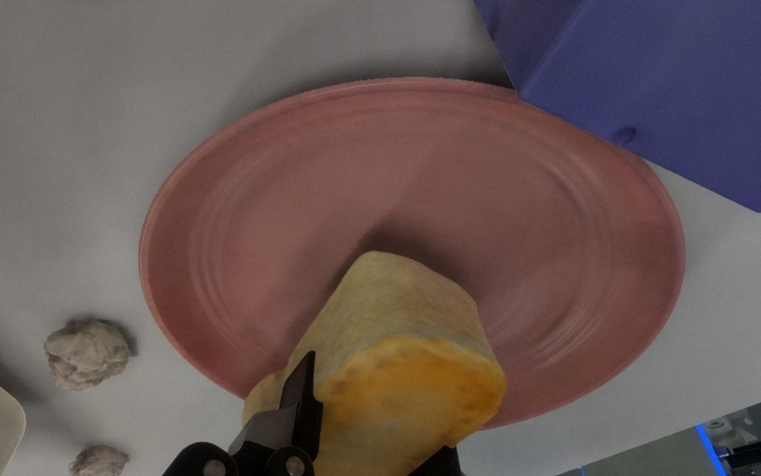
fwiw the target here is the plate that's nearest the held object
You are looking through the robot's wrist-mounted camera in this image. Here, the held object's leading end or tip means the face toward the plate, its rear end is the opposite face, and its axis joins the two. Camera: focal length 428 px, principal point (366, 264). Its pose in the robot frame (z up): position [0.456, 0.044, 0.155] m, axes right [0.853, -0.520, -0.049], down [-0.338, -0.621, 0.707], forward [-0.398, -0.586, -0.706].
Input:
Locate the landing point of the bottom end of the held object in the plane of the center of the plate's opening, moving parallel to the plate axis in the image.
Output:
(355, 343)

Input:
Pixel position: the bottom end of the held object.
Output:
(353, 367)

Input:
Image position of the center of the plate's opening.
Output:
(399, 331)

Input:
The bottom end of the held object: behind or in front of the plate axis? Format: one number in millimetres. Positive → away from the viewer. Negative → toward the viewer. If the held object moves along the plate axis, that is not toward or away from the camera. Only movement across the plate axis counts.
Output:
+9.6

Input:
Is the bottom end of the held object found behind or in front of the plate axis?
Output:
Behind

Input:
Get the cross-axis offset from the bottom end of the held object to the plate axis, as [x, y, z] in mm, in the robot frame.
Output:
[19.9, -1.0, 0.0]

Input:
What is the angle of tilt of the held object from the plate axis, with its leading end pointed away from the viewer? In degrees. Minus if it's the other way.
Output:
+11

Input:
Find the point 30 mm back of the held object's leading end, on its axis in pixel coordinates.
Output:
(355, 435)

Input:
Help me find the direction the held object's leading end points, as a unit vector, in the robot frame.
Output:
[-0.17, -0.11, -0.98]

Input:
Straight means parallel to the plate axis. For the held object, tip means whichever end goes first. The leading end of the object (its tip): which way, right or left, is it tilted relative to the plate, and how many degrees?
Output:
Left, 5°

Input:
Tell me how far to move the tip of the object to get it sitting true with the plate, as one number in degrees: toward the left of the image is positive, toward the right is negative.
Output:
-5°

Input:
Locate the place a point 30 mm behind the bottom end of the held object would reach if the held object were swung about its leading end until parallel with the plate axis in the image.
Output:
(347, 443)

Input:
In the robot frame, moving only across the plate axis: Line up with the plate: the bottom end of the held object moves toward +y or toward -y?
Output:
-y

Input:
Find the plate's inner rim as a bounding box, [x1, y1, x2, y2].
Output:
[146, 92, 676, 435]

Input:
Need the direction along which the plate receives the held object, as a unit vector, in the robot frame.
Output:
[0.00, 0.00, -1.00]

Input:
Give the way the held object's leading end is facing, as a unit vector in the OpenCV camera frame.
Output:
[-0.04, -0.56, 0.82]
